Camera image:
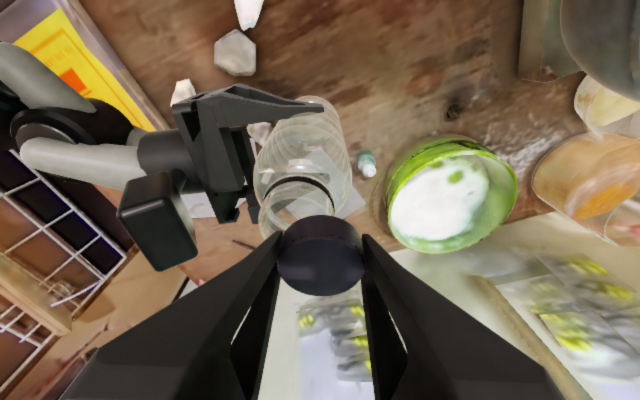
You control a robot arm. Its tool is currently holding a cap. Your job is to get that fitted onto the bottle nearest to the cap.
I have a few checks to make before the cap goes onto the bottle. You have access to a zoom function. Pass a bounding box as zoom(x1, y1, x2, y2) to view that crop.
zoom(200, 140, 400, 340)
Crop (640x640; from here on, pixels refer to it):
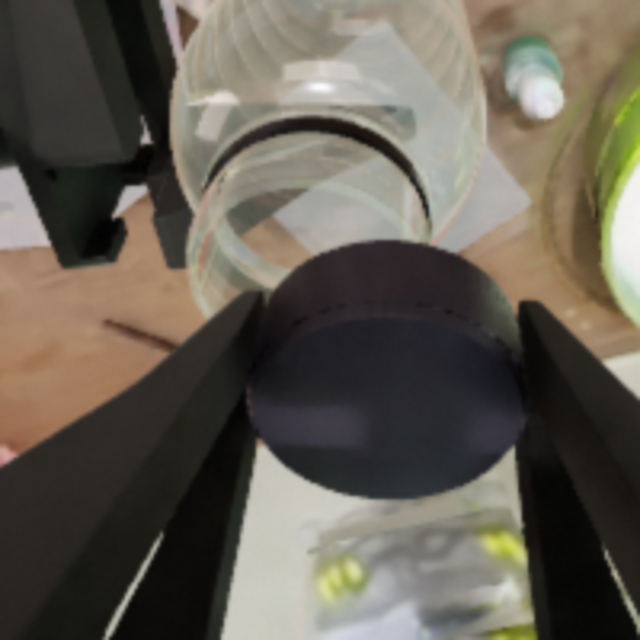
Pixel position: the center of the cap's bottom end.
x=389, y=343
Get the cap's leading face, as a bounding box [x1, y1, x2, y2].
[259, 239, 519, 429]
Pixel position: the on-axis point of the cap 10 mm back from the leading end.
x=387, y=394
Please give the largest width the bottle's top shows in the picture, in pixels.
242 px
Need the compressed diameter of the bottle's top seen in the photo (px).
187 px
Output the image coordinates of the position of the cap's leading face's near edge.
x=401, y=239
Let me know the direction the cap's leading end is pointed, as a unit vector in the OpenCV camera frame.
[0.02, -0.54, 0.84]
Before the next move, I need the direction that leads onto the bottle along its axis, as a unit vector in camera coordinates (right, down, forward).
[0.01, -0.54, 0.84]
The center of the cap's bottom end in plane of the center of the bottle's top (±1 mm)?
No
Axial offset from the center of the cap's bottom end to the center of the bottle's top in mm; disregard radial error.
6.2 mm
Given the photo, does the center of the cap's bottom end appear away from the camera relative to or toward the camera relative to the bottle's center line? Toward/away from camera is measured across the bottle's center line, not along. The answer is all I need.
Away
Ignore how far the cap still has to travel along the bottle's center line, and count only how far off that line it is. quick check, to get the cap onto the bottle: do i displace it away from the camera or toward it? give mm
toward the camera, 5.7 mm
